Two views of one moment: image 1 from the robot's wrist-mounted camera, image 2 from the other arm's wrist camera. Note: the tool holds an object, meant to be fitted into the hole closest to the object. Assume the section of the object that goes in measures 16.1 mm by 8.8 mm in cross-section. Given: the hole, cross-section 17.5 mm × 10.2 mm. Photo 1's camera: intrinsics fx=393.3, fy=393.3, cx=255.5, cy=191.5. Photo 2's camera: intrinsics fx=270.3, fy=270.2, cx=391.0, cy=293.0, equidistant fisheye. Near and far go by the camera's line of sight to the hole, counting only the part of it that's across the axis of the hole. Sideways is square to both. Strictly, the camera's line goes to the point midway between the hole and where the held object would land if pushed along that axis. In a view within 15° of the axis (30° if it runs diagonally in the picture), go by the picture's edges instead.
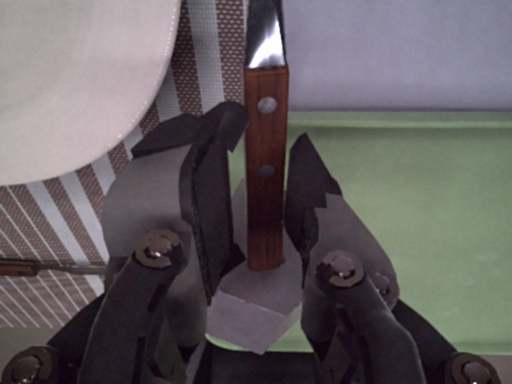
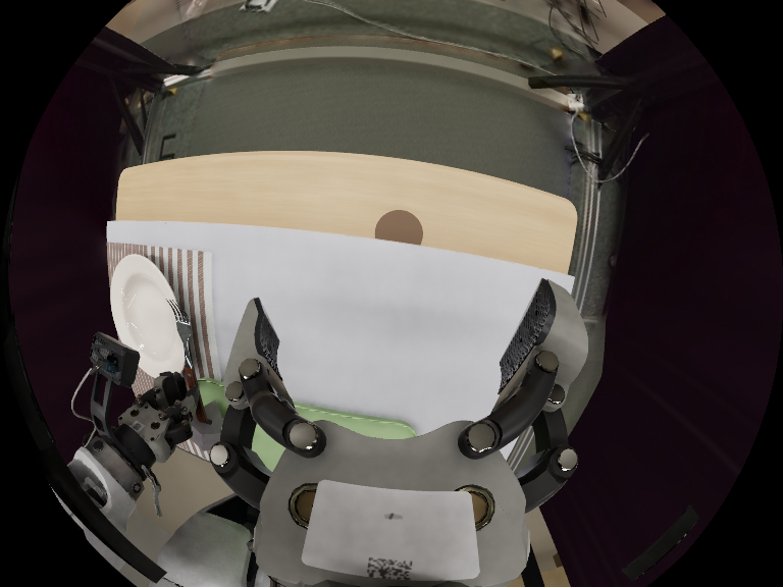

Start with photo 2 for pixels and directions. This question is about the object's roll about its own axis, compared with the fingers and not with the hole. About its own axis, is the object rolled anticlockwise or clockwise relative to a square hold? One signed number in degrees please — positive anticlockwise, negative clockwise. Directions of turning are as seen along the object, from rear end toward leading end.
9

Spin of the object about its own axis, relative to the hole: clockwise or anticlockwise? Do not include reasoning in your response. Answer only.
clockwise

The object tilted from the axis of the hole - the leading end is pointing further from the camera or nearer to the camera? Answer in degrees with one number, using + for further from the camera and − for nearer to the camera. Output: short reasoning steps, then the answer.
Leading end at (203, 421)
50 mm back along its center line: (196, 395)
If it were straight, that would be at (202, 399)
The difference has a component of 3.4 px further from the camera
At about 0.49 px/mm, that's 3.4 / 0.49 = 6.9 mm
Its rear end leans asin(6.9 / 50) = 8° that way, so its leading end points nearer to the camera
Answer: -8

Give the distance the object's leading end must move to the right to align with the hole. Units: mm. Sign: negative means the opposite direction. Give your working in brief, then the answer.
Leading end at (203, 421), hole at (206, 421)
Gap along the axis ≈ 4.2 mm
Pushed straight in, it lands at (203, 423)
Its miss has a component of 3.7 px to the left
Scale that way ≈ 0.6 px/mm
Offset = 3.7 / 0.6 = 6.2 mm
Answer: 6.2

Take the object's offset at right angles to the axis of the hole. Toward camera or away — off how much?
4.5 mm toward the camera.

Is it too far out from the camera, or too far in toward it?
Too far in toward the camera, 4.5 mm.

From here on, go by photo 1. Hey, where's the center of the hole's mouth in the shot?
(266, 256)

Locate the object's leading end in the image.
(263, 263)

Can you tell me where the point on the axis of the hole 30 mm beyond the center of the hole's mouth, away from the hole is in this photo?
(284, 217)

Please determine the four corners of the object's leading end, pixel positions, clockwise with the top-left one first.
(248, 258), (276, 254), (280, 269), (250, 273)

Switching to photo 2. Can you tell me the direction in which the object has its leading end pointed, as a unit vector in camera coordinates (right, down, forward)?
[-0.14, 0.96, 0.24]

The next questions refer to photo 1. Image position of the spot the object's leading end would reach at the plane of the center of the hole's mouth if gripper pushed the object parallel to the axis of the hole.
(261, 268)

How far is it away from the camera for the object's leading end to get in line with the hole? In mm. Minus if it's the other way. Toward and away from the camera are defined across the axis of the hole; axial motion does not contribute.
7.6

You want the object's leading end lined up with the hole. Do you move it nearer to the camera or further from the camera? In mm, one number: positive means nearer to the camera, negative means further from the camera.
-7.6

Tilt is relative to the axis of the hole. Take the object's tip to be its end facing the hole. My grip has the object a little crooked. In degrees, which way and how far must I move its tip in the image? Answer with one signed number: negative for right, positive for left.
13°
